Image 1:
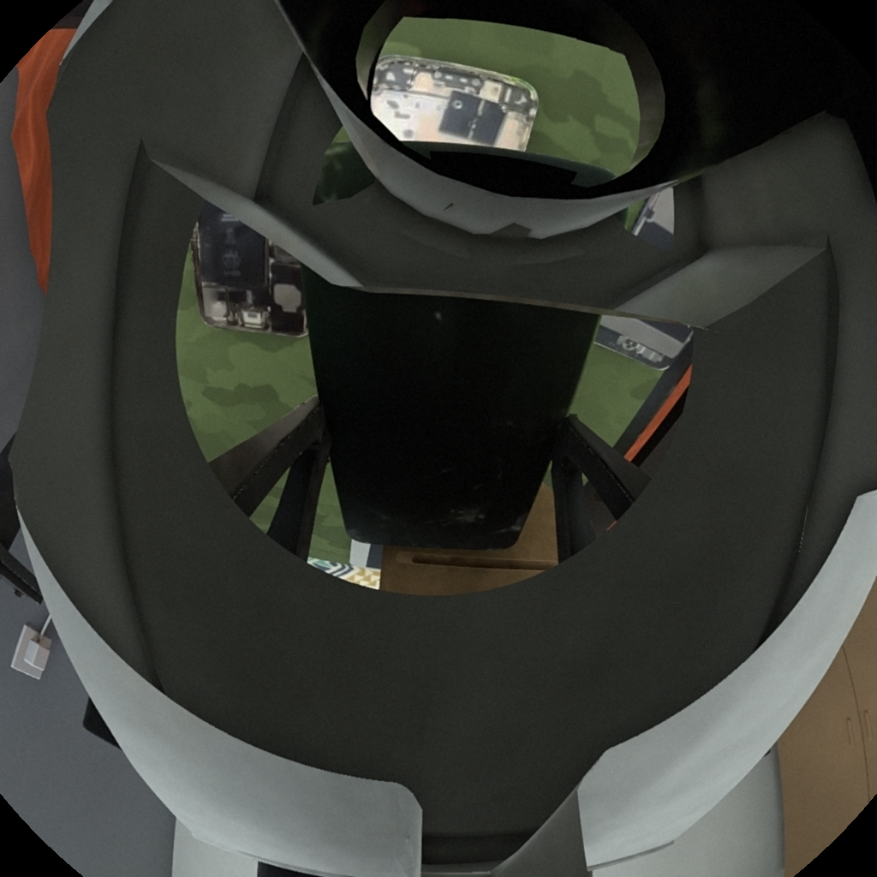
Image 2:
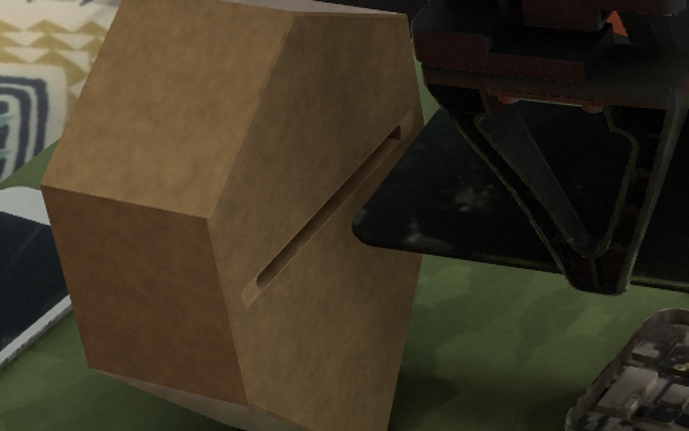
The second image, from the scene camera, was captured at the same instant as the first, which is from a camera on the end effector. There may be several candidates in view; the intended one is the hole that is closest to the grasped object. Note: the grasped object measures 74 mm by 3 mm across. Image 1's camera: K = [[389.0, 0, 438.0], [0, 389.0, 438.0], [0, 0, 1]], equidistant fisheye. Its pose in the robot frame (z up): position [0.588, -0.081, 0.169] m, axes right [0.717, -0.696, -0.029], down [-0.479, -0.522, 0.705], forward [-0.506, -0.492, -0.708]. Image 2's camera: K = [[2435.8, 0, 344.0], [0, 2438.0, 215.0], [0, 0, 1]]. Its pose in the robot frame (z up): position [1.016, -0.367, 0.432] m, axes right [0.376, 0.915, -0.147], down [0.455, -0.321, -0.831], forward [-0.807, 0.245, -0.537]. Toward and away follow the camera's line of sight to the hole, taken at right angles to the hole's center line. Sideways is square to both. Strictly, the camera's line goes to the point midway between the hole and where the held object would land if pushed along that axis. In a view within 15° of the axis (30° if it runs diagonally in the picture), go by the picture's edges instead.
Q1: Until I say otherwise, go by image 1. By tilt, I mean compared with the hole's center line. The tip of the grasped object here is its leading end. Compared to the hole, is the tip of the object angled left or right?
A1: Right.
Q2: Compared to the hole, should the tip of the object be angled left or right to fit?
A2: Left.
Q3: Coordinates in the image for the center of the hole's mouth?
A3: (495, 563)
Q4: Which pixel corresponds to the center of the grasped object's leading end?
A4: (431, 546)
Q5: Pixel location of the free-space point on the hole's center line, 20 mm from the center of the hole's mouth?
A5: (508, 542)
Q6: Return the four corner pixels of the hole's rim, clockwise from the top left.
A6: (412, 553), (570, 561), (571, 570), (412, 563)
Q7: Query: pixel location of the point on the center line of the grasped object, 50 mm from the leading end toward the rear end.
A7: (438, 474)
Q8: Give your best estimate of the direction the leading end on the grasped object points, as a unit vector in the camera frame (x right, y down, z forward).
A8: [-0.06, 0.71, 0.70]
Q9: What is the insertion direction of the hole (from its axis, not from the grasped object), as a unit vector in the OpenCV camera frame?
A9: [-0.15, 0.70, 0.70]
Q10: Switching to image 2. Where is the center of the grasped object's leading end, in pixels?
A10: (398, 163)
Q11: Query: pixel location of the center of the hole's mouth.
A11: (331, 205)
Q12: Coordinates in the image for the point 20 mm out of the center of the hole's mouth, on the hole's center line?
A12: (397, 218)
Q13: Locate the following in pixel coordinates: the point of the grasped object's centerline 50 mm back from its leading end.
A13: (569, 186)
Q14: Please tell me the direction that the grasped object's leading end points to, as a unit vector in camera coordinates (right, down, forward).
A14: [-0.89, -0.13, 0.43]
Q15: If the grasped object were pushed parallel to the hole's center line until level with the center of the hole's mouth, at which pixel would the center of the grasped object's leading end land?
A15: (389, 162)
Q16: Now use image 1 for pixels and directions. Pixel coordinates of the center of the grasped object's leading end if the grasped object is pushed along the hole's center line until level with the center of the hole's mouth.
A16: (430, 549)
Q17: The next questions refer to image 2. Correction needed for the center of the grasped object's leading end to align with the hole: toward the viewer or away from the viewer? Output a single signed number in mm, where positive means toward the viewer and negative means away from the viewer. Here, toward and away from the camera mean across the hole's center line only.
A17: 26.9
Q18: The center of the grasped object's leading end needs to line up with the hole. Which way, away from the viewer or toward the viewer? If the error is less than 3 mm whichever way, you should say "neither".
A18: Toward
